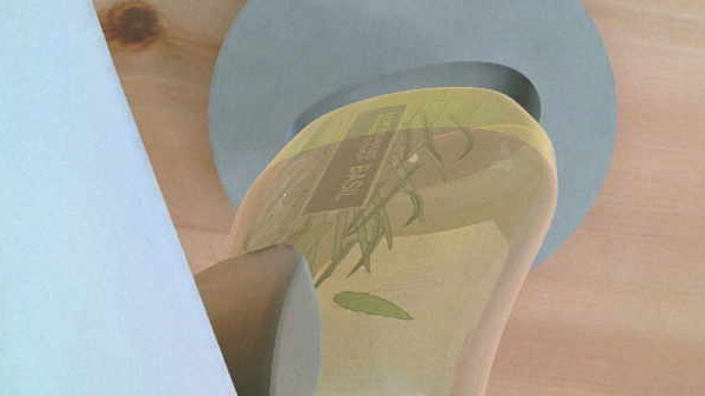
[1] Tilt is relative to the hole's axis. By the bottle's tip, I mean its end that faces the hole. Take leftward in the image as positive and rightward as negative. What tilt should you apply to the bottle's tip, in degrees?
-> 10°

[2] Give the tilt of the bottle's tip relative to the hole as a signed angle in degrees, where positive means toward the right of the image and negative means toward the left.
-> +10°

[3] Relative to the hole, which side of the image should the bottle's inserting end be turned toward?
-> Left

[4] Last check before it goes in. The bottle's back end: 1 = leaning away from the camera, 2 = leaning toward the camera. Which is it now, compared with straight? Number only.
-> 1

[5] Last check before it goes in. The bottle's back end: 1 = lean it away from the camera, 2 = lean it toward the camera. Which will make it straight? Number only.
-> 2

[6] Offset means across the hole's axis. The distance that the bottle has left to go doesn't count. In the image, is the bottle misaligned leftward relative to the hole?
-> No

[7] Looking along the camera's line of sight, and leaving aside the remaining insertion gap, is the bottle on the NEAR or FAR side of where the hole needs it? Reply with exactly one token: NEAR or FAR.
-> NEAR

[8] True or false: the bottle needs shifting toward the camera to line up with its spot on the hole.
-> False
